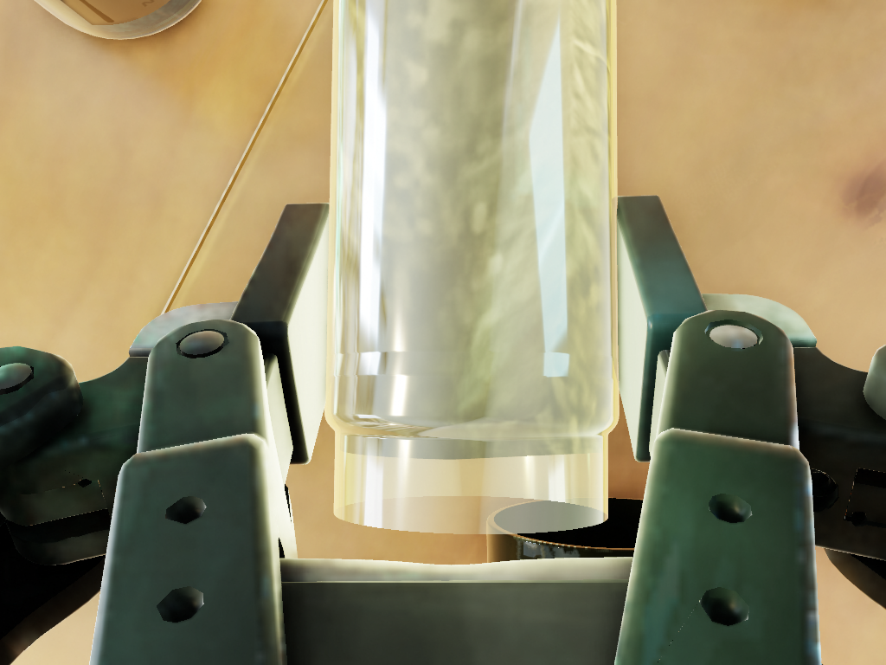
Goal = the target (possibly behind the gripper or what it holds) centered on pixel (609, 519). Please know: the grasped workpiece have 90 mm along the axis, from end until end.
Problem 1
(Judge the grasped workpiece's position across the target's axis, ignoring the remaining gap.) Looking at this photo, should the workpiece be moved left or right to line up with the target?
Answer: It should be moved right.
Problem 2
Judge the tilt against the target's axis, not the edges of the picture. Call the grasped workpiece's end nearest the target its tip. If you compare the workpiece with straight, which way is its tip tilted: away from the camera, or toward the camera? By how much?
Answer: Toward the camera, 4 degrees
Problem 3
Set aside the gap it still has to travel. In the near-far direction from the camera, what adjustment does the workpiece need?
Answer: Move it farther from the camera.
